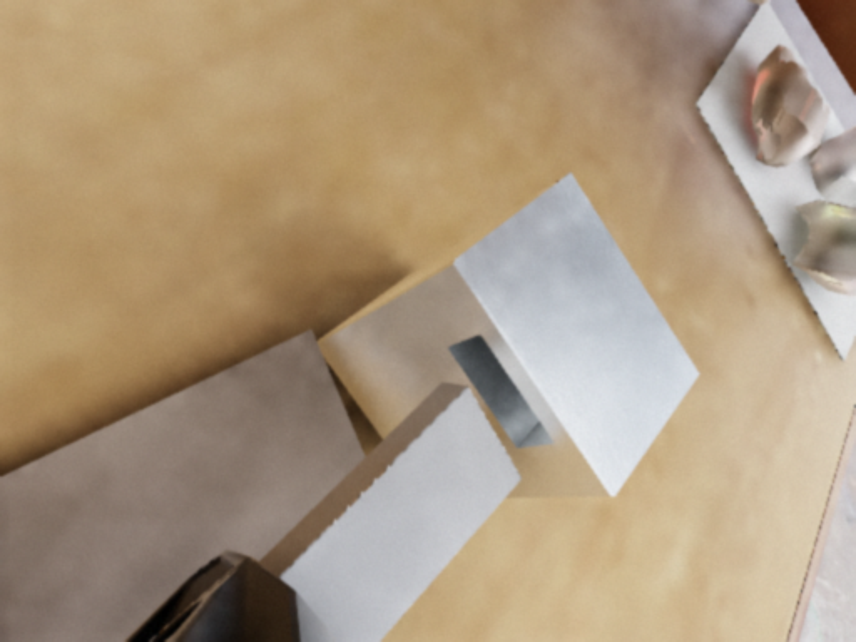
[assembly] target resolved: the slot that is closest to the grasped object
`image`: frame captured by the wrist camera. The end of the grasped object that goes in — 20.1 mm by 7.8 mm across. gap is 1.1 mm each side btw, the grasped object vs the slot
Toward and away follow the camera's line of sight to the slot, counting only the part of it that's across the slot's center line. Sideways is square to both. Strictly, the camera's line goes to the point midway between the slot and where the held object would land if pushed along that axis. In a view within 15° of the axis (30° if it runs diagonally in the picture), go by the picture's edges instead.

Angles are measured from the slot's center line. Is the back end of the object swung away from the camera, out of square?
Yes
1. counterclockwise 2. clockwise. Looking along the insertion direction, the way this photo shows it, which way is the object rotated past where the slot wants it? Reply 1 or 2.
2
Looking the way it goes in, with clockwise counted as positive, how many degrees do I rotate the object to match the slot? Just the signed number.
-11.7
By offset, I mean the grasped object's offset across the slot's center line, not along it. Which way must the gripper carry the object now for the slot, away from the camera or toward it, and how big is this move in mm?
Toward the camera, 4.1 mm.
